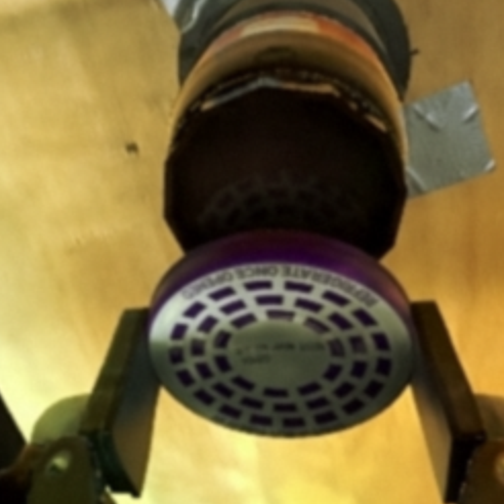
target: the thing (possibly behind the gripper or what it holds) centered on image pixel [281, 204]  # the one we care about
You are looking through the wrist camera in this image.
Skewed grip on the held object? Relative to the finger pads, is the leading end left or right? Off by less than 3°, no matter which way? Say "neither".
neither

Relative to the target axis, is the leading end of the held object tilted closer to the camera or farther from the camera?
Closer

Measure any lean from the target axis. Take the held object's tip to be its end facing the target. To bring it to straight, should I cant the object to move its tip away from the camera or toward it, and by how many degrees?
Tip away from the camera, 7°

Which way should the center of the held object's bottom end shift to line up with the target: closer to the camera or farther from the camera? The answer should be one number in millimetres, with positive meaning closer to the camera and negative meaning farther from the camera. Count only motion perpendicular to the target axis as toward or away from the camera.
+31.3

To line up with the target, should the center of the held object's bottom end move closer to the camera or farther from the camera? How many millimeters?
31.3 mm closer

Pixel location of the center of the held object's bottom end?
(278, 331)

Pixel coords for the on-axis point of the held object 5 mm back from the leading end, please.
(278, 347)

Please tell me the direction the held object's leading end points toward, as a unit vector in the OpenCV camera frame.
[0.09, -0.55, 0.83]

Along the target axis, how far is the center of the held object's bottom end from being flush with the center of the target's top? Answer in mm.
9.4 mm

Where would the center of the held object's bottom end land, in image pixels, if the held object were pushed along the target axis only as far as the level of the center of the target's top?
(279, 307)

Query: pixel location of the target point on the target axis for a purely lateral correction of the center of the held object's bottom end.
(280, 224)
